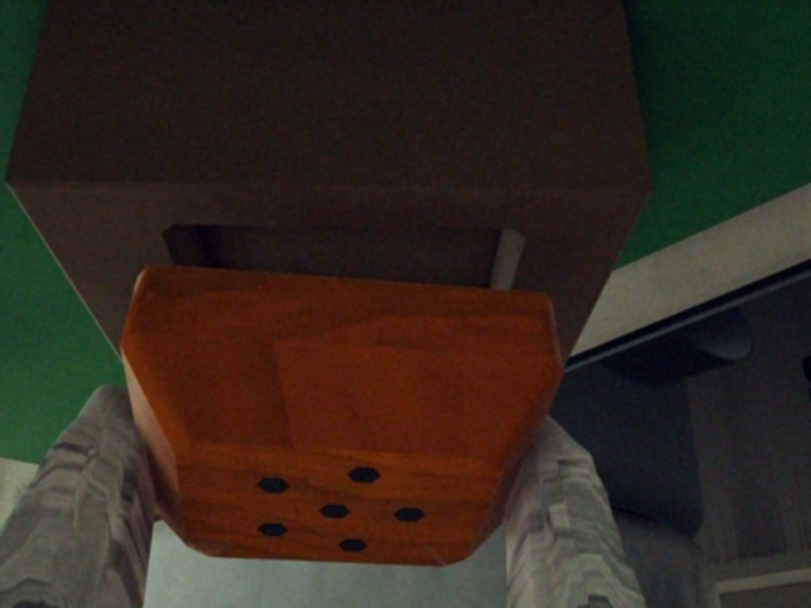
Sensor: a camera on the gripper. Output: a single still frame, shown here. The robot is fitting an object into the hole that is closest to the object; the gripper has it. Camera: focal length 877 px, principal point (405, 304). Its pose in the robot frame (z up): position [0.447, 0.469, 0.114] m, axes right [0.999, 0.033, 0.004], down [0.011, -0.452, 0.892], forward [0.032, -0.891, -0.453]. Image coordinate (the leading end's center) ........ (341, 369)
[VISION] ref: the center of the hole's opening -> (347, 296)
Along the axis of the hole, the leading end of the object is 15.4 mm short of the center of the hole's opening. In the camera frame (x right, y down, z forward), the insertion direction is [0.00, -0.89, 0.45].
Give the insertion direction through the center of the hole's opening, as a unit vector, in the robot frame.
[0.00, 0.00, -1.00]
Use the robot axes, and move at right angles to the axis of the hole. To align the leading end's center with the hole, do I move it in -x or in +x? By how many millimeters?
0 mm
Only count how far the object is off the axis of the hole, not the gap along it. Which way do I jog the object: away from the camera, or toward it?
away
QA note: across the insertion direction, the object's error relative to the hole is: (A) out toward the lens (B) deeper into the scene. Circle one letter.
A
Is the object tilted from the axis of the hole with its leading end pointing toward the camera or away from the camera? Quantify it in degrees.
away, 15.1°
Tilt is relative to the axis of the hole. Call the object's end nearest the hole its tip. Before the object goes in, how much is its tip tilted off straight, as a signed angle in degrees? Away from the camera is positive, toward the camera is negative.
+15.1°
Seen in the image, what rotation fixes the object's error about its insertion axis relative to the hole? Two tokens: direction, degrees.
anticlockwise 5.0
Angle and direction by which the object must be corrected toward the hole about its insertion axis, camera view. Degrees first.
5.0° counterclockwise
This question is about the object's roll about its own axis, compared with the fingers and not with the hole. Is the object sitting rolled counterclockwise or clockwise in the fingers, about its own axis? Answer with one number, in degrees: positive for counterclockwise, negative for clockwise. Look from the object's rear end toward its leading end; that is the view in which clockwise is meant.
-1.5
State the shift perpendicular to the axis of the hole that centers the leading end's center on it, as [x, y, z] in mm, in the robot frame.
[0.1, -10.5, 0.0]
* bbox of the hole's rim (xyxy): [157, 223, 528, 351]
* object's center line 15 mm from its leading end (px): (336, 478)
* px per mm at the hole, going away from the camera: 3.3
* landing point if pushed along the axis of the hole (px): (344, 258)
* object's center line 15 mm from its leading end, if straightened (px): (337, 492)
